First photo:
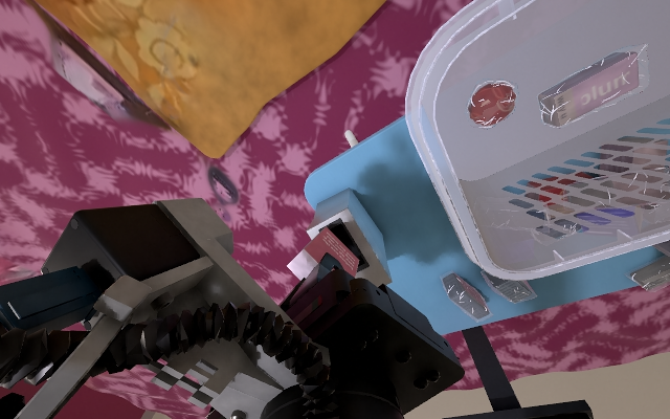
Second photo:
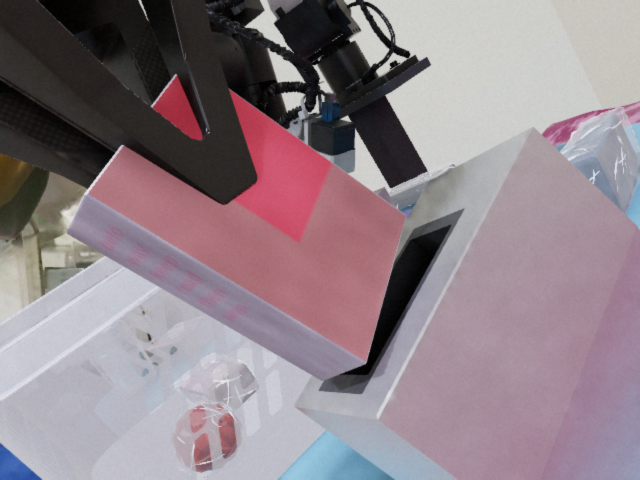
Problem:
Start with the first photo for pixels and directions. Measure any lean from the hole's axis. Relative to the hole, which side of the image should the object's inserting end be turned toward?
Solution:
Left
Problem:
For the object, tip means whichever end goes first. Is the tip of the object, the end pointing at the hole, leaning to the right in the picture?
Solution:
Yes
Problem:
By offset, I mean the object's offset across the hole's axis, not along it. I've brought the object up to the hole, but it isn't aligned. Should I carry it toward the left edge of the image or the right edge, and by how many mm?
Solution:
The right edge, 8.1 mm
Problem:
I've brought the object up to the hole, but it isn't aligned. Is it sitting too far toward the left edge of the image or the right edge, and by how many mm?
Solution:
The left edge, 8.1 mm
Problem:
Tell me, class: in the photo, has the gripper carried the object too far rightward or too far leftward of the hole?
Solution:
It has carried it too far leftward.
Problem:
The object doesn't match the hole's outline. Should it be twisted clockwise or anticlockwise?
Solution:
clockwise
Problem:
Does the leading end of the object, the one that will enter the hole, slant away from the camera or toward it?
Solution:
away
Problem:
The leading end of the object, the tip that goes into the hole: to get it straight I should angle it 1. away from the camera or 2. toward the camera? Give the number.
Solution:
2
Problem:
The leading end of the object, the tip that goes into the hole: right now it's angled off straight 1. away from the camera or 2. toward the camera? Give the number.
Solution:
1
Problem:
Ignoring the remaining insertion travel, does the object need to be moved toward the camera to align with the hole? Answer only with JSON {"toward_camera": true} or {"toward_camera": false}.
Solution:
{"toward_camera": false}
